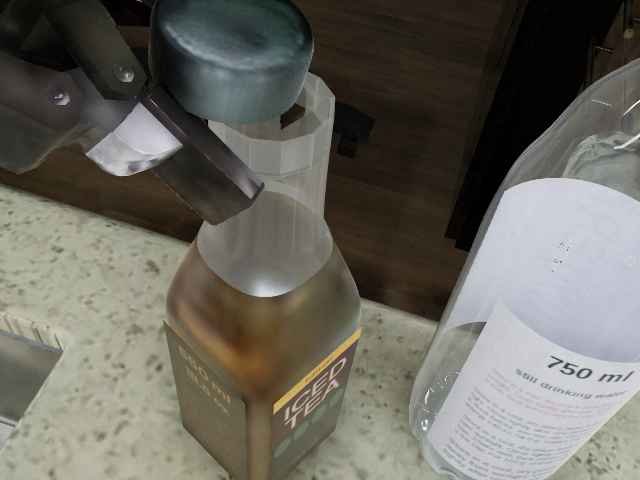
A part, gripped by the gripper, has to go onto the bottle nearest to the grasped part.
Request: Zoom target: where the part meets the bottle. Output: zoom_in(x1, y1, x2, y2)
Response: zoom_in(50, 0, 380, 330)
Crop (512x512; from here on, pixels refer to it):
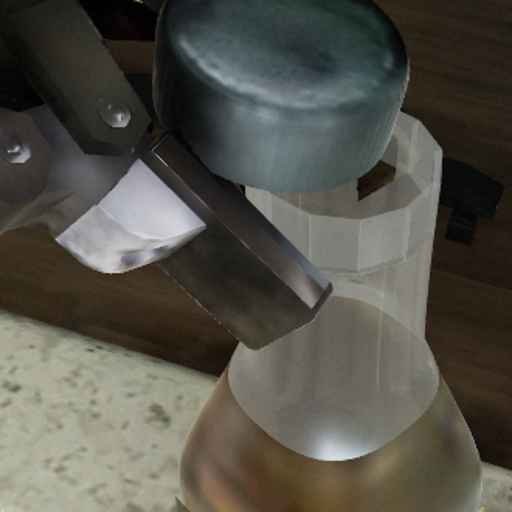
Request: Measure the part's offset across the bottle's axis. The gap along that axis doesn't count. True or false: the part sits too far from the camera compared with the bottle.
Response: True
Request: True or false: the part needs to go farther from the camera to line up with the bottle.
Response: False
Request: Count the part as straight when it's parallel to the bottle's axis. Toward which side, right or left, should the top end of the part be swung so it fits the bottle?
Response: left
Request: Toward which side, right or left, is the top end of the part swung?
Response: right
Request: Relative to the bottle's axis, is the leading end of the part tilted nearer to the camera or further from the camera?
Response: further
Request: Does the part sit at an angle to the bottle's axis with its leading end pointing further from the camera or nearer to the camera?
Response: further
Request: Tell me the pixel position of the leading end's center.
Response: [274, 107]
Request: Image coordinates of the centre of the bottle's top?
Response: [345, 156]
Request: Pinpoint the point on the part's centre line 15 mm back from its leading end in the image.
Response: [287, 36]
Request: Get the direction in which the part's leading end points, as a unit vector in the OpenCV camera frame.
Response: [-0.25, 0.55, 0.79]
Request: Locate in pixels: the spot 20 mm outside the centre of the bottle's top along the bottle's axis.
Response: [348, 59]
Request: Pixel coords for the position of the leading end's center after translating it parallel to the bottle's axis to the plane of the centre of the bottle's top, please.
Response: [275, 141]
